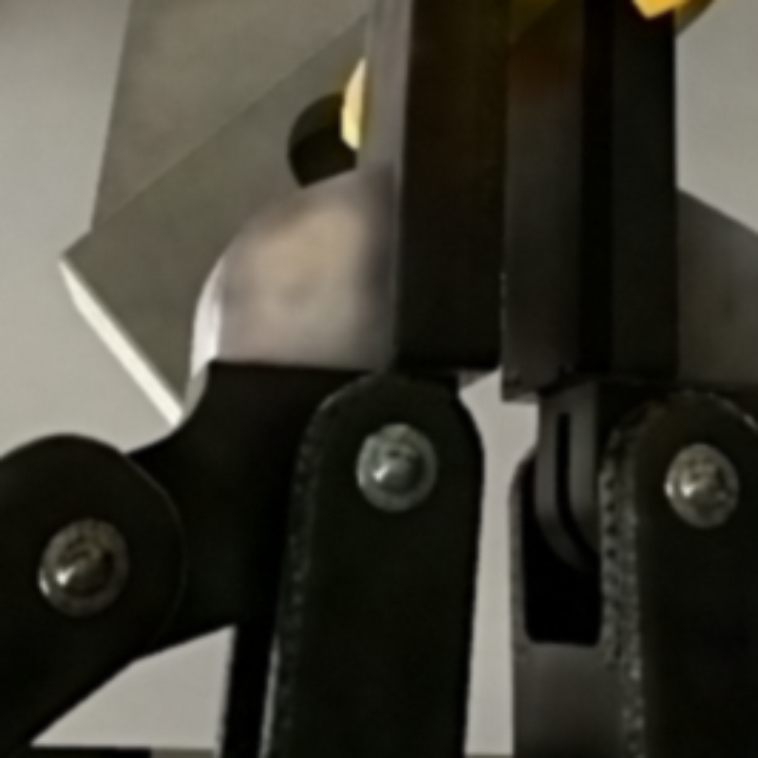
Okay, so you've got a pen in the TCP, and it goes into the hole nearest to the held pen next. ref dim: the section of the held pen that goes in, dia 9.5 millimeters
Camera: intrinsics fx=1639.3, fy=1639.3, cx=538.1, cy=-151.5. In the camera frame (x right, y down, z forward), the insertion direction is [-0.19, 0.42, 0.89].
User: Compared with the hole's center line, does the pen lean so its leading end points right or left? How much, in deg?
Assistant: Hard to tell from this view: probably between 12 degrees left and 22 degrees right. A closer look or another angle would help.
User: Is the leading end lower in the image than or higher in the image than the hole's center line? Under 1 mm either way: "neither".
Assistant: Lower
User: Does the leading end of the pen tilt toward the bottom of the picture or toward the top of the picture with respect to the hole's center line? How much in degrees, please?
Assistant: Can't tell exactly from this view: probably between 10 degrees up and 24 degrees down. A closer look or another angle would help.
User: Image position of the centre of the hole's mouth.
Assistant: [347, 149]
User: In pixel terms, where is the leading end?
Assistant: [360, 132]
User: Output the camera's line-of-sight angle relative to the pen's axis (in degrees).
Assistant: 16 degrees
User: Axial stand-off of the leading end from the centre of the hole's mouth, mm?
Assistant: 19.0 mm
